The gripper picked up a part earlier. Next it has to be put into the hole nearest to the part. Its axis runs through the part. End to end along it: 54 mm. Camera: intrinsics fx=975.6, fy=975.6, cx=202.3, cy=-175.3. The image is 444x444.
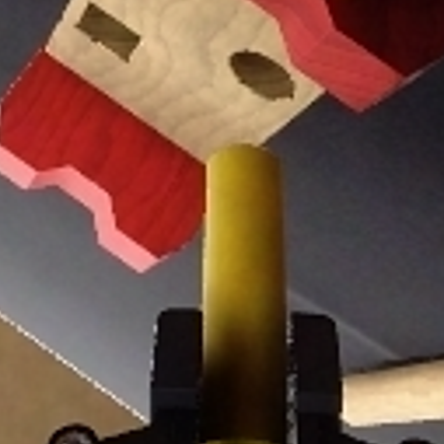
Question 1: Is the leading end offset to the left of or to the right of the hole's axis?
right
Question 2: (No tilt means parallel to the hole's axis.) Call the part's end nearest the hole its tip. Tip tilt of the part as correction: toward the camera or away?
As correction, the tip should be tilted 7° toward the camera.
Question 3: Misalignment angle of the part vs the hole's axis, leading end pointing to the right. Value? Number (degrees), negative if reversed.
-24
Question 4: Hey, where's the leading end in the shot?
x=245, y=161
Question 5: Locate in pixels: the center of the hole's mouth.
x=261, y=76
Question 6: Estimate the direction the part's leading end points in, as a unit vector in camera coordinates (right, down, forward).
[0.04, -0.67, 0.74]
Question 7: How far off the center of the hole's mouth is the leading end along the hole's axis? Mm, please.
20 mm
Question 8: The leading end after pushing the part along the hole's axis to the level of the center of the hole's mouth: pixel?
x=284, y=85
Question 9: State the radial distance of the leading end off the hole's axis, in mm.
6 mm
